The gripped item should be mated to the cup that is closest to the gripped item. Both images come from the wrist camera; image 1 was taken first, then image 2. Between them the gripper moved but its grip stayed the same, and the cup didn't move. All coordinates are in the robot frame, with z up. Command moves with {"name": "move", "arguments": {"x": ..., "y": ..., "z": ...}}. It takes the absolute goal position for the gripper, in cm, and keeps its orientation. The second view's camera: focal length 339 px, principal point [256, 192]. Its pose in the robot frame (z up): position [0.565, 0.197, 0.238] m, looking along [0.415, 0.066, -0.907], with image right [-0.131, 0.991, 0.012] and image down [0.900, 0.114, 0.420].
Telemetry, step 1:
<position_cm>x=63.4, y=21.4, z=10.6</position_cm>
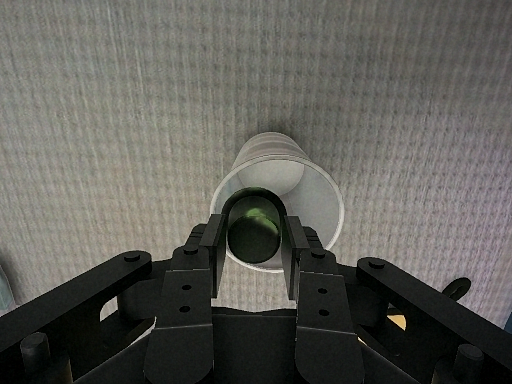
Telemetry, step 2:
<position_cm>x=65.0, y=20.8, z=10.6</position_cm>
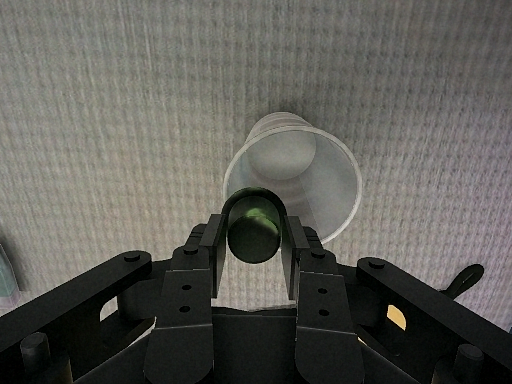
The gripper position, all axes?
x=65.0, y=20.8, z=10.6
